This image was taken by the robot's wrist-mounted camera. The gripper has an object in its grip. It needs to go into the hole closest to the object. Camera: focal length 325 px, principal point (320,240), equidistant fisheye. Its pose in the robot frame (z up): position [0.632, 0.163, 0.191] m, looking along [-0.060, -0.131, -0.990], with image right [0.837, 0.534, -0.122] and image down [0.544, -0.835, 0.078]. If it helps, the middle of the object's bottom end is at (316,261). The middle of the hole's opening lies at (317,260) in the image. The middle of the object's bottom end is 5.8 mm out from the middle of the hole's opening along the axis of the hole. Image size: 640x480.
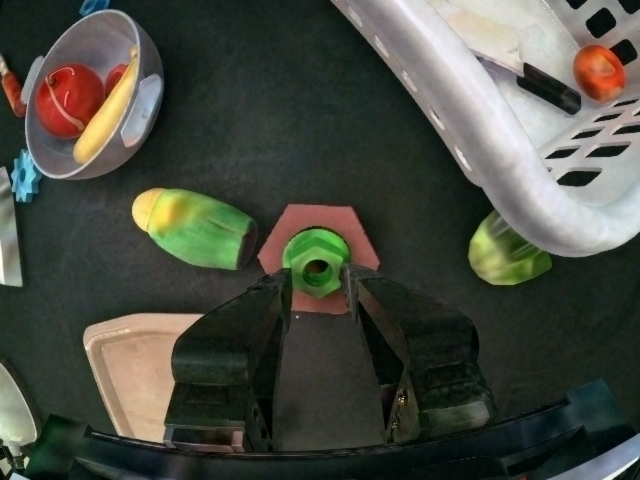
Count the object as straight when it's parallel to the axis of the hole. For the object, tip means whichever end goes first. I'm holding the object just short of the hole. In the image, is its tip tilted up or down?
Up

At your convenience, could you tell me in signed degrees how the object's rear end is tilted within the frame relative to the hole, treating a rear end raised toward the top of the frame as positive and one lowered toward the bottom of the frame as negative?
-15°

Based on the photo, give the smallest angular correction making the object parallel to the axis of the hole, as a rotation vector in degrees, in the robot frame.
[-8, -16, 0]

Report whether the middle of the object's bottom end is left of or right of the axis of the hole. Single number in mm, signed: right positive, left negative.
0.5

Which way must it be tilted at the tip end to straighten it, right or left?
right

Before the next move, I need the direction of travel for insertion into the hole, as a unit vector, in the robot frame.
[0.00, 0.00, -1.00]

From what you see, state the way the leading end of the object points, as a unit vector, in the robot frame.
[-0.27, 0.13, -0.95]

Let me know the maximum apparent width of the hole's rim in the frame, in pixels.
68 px

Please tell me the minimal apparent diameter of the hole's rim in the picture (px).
66 px

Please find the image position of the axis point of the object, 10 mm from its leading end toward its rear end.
(317,270)

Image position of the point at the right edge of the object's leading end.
(350,259)

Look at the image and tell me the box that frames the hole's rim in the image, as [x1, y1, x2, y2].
[283, 226, 351, 293]

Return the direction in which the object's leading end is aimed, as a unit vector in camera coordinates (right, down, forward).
[-0.04, -0.33, 0.94]

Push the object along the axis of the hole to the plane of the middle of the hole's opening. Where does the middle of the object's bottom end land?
(318,259)
